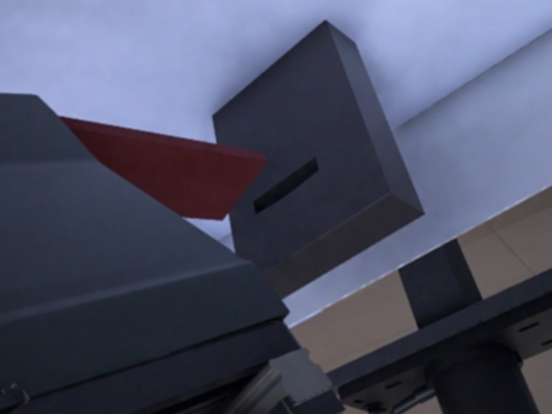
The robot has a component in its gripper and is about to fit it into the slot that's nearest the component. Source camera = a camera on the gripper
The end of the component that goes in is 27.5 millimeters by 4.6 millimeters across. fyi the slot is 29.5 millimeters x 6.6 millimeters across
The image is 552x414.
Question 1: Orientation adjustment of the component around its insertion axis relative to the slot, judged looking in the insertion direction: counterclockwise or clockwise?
clockwise

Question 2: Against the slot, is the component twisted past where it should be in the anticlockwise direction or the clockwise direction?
anticlockwise

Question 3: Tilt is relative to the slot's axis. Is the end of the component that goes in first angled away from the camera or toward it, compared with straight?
away

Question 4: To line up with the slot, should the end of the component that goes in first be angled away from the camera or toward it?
toward

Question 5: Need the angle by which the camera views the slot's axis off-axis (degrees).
48 degrees

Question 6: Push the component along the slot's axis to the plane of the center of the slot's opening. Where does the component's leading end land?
(288, 210)

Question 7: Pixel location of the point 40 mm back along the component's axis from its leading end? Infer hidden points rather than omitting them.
(133, 174)

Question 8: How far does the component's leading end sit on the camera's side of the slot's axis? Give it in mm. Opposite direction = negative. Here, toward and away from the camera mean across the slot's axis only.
6.6

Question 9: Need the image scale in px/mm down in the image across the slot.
2.9

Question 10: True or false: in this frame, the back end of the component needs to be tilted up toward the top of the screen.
True

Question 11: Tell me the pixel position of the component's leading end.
(242, 187)

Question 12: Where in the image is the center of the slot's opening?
(285, 187)
